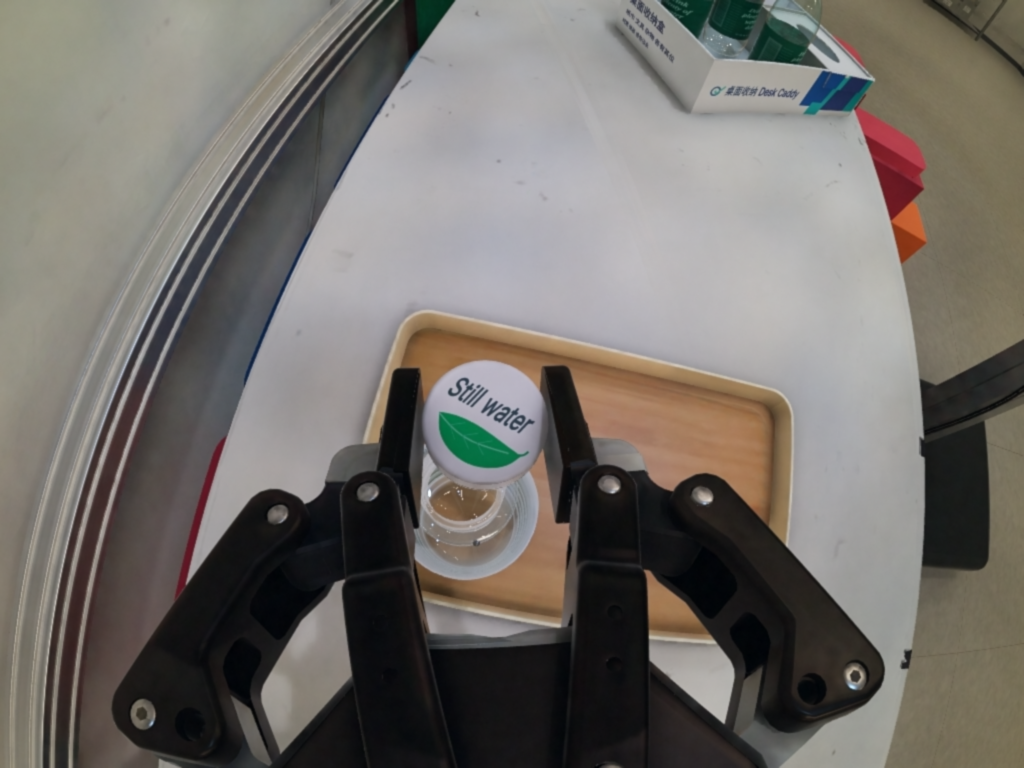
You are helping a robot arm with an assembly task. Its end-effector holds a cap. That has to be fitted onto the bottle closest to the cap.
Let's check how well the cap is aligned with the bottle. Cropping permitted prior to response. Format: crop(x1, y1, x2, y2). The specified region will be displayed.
crop(360, 320, 650, 610)
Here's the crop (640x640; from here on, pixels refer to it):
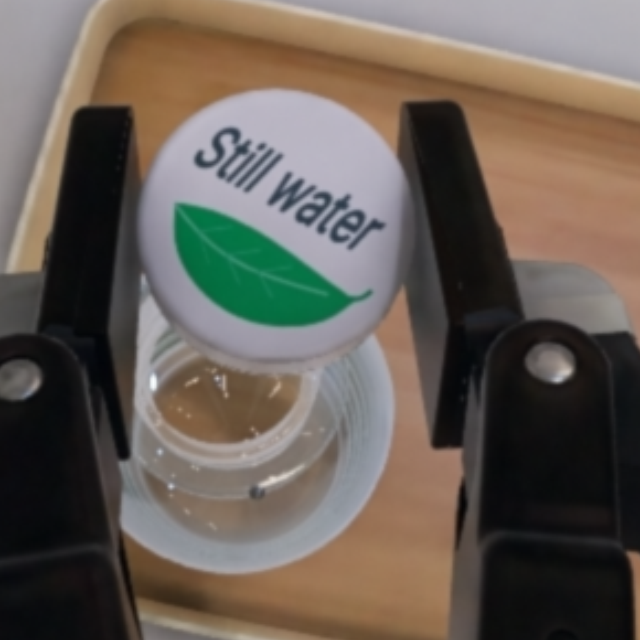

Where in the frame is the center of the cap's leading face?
(274, 245)

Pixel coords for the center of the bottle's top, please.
(222, 359)

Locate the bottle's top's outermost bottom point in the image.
(220, 460)

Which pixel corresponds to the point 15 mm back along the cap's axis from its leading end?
(276, 221)

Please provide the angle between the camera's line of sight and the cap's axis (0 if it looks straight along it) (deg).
10.1°

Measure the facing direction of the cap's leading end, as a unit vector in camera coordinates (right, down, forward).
[-0.07, 0.27, 0.96]

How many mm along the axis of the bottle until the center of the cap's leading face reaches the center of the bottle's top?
Hard to tell from nearly end-on: about 0 to 12 mm. A side view would settle it.

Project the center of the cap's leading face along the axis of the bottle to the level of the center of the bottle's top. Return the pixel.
(273, 255)

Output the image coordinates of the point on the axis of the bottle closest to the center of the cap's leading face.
(220, 353)

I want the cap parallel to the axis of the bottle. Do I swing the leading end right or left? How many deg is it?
Left, 0.3°

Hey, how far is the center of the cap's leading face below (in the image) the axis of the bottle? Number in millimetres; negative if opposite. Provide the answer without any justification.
-14

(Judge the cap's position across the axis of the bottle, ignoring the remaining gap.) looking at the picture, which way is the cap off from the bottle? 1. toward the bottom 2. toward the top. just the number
2

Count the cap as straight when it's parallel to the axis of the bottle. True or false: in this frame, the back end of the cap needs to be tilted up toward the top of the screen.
True

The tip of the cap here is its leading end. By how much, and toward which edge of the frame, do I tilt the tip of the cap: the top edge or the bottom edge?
3.9° toward the bottom edge

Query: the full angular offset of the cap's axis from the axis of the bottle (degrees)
3.9°
